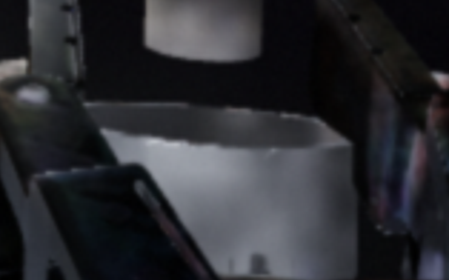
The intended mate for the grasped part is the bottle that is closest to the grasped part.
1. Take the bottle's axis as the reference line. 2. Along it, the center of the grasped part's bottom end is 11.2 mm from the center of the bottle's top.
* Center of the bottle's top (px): x=202, y=49
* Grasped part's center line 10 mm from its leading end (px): x=200, y=187
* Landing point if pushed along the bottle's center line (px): x=204, y=50
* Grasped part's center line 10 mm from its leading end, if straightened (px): x=201, y=186
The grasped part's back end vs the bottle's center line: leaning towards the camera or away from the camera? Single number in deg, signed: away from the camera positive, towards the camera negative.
-3
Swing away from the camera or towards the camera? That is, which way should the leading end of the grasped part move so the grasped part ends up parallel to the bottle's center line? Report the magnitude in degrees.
3 degrees towards
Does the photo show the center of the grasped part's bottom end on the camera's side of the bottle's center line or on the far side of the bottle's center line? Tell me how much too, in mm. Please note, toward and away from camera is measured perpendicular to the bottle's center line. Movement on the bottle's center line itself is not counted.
Hard to tell from this view: somewhere between 5.0 mm to the camera's side and 6.0 mm to the far side. I'd look again from closer, or from another side.
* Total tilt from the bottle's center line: 3 degrees
